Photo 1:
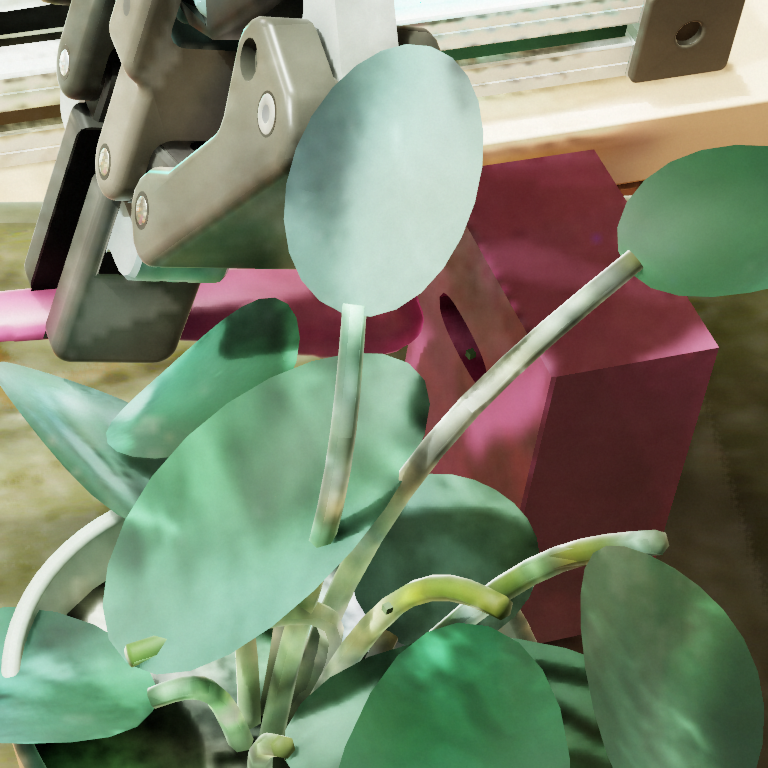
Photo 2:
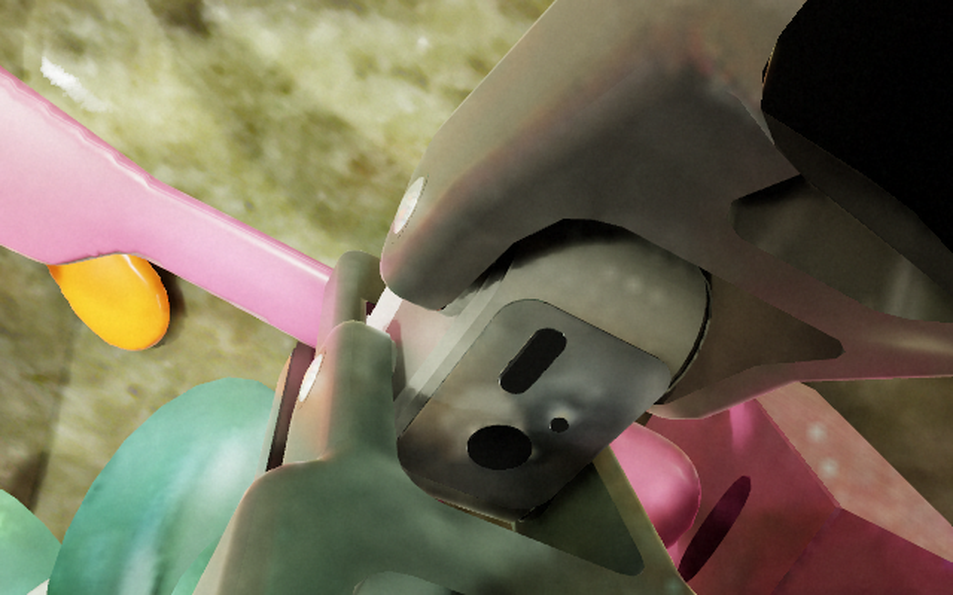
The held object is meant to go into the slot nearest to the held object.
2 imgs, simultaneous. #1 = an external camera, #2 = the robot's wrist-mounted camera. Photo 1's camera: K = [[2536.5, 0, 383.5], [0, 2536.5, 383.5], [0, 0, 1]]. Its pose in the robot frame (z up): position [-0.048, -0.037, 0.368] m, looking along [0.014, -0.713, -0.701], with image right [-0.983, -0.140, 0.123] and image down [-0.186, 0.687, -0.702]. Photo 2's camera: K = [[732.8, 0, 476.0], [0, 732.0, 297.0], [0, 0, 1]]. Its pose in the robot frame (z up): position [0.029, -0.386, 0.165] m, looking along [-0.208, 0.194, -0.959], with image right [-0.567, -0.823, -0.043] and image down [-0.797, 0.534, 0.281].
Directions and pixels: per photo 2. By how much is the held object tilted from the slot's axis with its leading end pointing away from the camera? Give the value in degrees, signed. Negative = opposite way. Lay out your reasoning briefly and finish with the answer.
If it were straight, the held object would be seen about 63° from end-on
It's seen about 57° from end-on
Its back end leans 63 - 57 = 6° towards the camera, so its leading end points away from the camera
So: +6

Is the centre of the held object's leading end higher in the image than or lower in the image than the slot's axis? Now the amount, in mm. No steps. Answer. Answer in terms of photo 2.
lower, 2.1 mm

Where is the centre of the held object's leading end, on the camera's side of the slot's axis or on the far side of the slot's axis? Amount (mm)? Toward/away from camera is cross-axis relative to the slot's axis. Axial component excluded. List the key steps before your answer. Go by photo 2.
Photo 2: leading end at (686, 530), slot at (713, 529)
Photo 1: leading end at (421, 307), slot at (463, 340)
Let g be the gap along the axis, d the offset away from photo 2's camera, and s the offset downward in photo 2
s ≈ 2.1 mm
In photo 2 it looks 3.7 mm out along the axis: 0.88 g + 0.47 d = 3.7
In photo 1 it looks -7.0 mm across the axis (down is positive): 0.92 d + 0.39 s = -7.0
Solving: g = 8.7 mm, d = -8.5 mm
So: camera's side, 8.5 mm

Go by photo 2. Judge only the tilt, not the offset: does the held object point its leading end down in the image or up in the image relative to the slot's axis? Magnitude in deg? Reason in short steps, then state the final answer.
Leading end at (686, 530)
50 mm back along its center line: (423, 380)
If it were straight, that would be at (409, 397)
The difference has a component of 21.2 px up in the image
At about 6.6 px/mm, that's 21.2 / 6.6 = 3.2 mm
Its back end leans asin(3.2 / 50) = 4° that way, so its leading end points down in the image
So: down, 4°
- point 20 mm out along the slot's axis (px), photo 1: (360, 358)
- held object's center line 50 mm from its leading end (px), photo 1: (147, 317)
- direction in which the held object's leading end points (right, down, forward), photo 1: [0.95, -0.04, 0.31]
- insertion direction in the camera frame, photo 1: [0.93, -0.16, 0.33]
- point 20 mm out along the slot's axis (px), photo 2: (613, 481)
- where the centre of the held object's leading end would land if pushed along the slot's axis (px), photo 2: (732, 553)
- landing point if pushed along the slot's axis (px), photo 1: (466, 300)

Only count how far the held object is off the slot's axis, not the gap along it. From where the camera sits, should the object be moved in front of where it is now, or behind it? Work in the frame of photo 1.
behind

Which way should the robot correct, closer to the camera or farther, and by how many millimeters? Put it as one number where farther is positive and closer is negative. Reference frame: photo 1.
+5.2 mm
